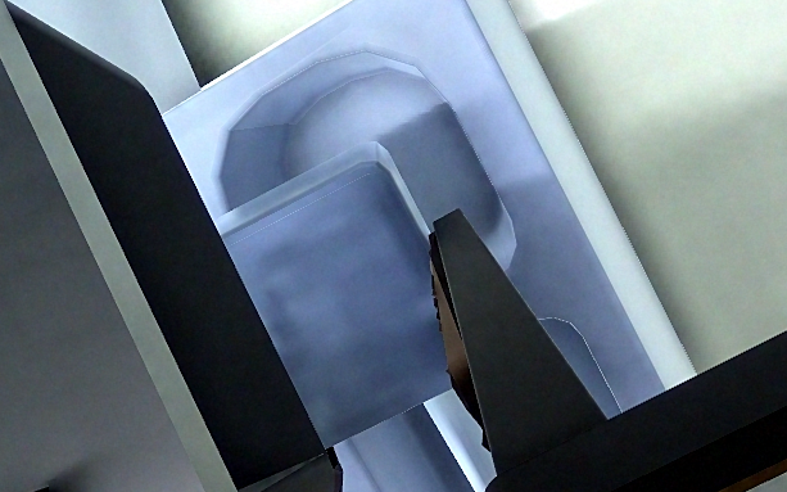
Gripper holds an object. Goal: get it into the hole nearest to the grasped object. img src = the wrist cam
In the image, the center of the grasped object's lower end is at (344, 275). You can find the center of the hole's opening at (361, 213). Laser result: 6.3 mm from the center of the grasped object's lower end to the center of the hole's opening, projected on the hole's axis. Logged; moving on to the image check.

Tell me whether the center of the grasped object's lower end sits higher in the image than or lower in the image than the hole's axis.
Lower

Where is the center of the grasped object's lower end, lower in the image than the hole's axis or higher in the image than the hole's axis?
Lower

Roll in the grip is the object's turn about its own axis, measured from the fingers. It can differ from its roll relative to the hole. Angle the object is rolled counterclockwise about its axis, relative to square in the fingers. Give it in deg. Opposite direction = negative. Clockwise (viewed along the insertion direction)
-2.1

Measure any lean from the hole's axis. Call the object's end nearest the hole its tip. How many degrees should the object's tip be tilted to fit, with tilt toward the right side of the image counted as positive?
12.2°

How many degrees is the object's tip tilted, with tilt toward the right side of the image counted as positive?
-12.2°
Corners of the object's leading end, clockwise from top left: (204, 223), (378, 132), (479, 326), (313, 406)
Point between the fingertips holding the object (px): (381, 357)
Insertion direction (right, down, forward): [0.20, -0.29, 0.94]
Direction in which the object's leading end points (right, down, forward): [-0.01, -0.30, 0.95]
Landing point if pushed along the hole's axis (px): (354, 263)
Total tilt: 12.2°
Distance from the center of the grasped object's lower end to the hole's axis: 7.8 mm
